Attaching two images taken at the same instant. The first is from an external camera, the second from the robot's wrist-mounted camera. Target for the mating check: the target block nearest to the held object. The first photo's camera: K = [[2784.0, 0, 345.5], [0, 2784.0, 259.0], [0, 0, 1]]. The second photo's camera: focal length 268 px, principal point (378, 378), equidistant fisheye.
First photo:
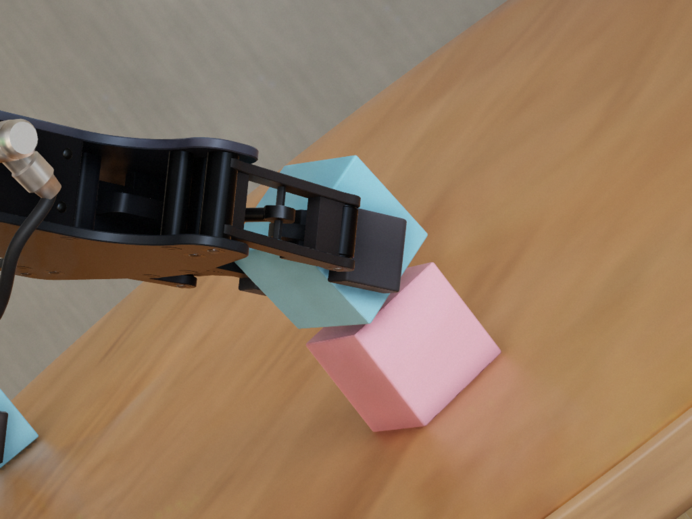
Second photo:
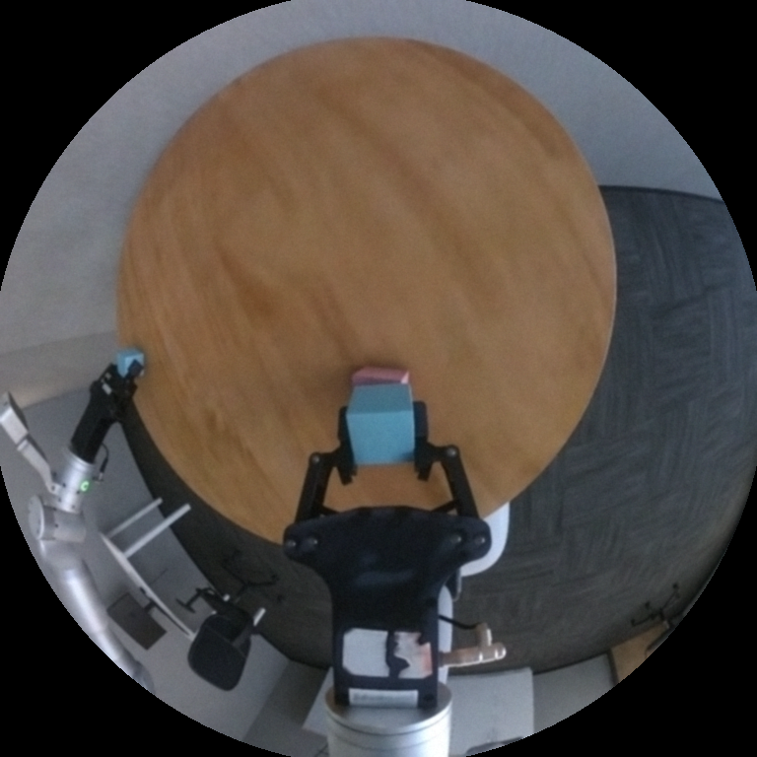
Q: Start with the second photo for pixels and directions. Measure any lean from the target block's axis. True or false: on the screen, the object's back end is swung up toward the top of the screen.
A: False
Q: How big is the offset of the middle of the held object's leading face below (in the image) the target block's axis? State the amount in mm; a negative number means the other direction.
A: 1.0
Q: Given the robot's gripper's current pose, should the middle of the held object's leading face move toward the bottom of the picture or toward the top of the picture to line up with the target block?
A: Up
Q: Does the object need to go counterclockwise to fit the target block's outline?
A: No
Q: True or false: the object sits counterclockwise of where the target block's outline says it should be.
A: True.
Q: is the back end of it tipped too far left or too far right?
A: right
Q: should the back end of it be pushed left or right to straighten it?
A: left
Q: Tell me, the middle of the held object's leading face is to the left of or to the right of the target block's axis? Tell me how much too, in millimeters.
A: 6.9 mm right
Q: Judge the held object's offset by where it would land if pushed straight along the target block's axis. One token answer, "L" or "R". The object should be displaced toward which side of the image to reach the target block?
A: L
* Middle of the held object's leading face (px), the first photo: (363, 282)
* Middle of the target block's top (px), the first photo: (368, 303)
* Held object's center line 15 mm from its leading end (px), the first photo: (326, 243)
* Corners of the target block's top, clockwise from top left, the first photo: (303, 345), (381, 272), (434, 260), (354, 335)
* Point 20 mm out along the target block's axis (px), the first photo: (321, 242)
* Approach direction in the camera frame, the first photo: [0.60, 0.78, 0.20]
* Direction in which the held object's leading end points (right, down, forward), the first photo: [0.62, 0.66, 0.43]
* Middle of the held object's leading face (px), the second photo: (384, 408)
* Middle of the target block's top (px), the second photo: (375, 402)
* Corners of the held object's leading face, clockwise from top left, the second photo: (354, 385), (409, 382), (411, 428), (361, 431)
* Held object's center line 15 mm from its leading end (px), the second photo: (383, 422)
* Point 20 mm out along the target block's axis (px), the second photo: (365, 413)
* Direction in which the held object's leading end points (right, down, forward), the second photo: [0.05, -0.40, 0.91]
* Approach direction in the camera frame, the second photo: [0.23, -0.22, 0.95]
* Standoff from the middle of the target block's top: 6.4 mm
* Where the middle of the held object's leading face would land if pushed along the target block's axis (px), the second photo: (386, 404)
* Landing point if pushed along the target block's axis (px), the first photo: (378, 302)
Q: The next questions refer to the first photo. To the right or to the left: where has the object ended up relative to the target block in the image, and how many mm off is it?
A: To the right, 2.2 mm
